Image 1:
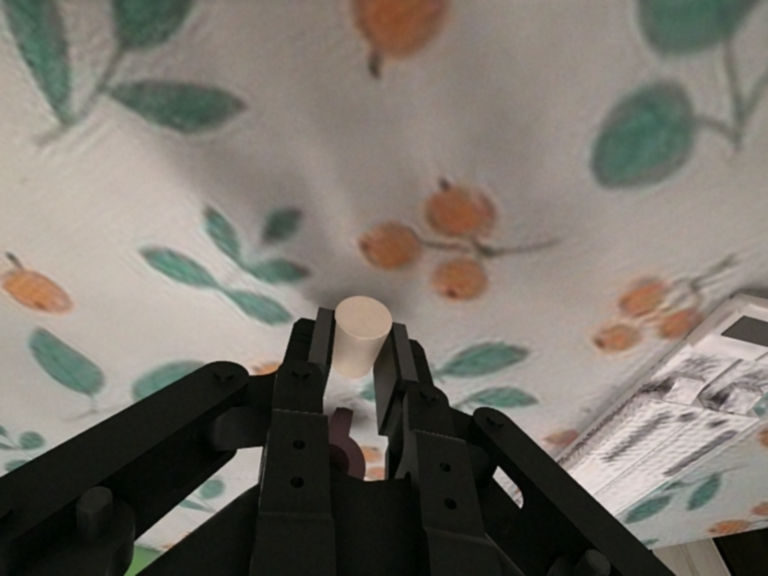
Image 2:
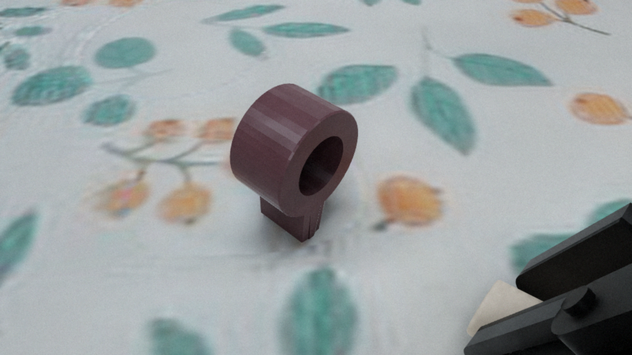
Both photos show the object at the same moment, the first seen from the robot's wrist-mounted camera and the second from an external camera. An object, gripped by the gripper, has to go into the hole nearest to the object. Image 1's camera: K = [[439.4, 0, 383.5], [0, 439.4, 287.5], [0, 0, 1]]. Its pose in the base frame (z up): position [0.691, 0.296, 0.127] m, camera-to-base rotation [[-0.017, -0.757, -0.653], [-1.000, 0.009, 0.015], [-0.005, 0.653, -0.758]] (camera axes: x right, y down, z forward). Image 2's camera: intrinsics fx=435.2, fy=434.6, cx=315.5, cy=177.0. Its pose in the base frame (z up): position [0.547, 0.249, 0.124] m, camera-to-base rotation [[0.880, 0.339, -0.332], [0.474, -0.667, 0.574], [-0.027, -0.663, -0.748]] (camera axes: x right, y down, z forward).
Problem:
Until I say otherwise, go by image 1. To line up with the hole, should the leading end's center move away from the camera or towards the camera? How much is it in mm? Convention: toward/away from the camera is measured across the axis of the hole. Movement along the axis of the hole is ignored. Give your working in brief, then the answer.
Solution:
Image 1: leading end at (351, 362), hole at (327, 463)
Image 2: leading end at (482, 305), hole at (321, 166)
Let g be the gap along the axis, d the offset away from image 1's camera, and s the offset to the right in image 1
s ≈ -0.9 mm
In image 1 it looks 37.2 mm out along the axis: 0.46 g + 0.89 d = 37.2
In image 2 it looks 53.4 mm out along the axis: 0.89 g + 0.33 d - 0.31 s = 53.4
Solving: g = 54.7 mm, d = 13.5 mm
Final answer: 13.5 mm towards

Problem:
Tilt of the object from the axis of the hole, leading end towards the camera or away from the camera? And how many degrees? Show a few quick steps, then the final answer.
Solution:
If it were straight, the object would be seen about 40° from end-on
It's seen about 37° from end-on
Its back end leans 40 - 37 = 3° towards the camera, so its leading end points away from the camera
Final answer: 3 degrees away
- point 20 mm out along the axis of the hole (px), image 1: (333, 440)
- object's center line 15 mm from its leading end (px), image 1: (358, 337)
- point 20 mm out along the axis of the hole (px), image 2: (378, 201)
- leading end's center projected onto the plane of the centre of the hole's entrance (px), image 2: (320, 198)
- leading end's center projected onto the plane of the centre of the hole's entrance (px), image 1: (332, 436)

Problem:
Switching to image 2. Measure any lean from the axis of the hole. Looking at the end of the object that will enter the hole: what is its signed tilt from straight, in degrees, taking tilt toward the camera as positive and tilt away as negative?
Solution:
-2°

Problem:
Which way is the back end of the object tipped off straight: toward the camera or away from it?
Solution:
The back end is tipped toward the camera.
